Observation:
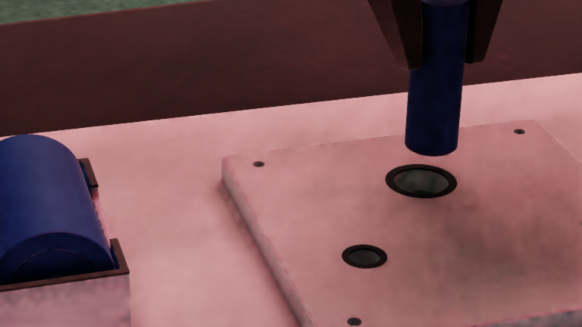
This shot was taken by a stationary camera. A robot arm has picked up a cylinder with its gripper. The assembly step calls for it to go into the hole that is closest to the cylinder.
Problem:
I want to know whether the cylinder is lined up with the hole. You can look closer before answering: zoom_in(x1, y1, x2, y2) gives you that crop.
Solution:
zoom_in(250, 0, 550, 300)
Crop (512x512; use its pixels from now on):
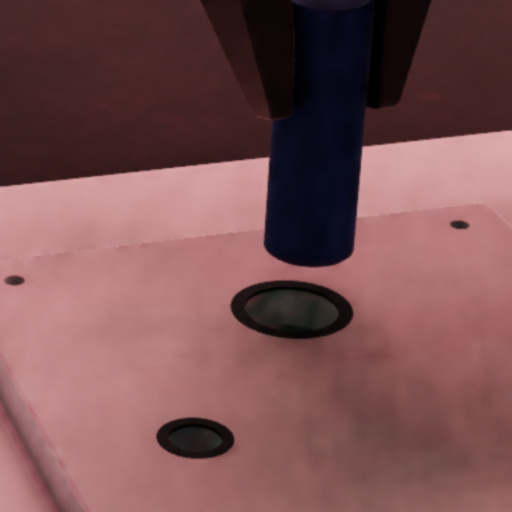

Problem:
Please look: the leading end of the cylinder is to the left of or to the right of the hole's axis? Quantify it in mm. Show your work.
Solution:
Lower end at (308, 248), hole at (291, 308)
Gap along the axis ≈ 8.5 mm
Pushed straight in, it lands at (305, 289)
Its miss has a component of 12.1 px to the right
Scale that way ≈ 5.49 px/mm
Offset = 12.1 / 5.49 = 2.2 mm
Final answer: 2.2 mm right

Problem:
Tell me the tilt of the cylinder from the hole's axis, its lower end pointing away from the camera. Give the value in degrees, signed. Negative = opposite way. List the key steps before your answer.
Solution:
If it were straight, the cylinder would be seen about 63° from end-on
It's seen about 64° from end-on
Its back end leans 64 - 63 = 1° further from the camera, so its lower end points nearer to the camera
Final answer: -1

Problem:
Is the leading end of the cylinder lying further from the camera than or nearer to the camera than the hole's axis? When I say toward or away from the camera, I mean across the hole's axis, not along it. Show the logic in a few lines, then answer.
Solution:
Lower end at (308, 248), hole at (291, 308)
Gap along the axis ≈ 8.5 mm
Pushed straight in, it lands at (305, 289)
Its miss has a component of 20.5 px further from the camera
Scale that way ≈ 2.56 px/mm
Offset = 20.5 / 2.56 = 8.0 mm
Final answer: further
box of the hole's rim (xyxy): [244, 286, 339, 331]
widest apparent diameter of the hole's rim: 95 px
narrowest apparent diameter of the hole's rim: 44 px
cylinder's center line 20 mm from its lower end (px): (316, 148)
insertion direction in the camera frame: [-0.02, 0.89, 0.46]
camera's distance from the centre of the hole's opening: 41.5 cm
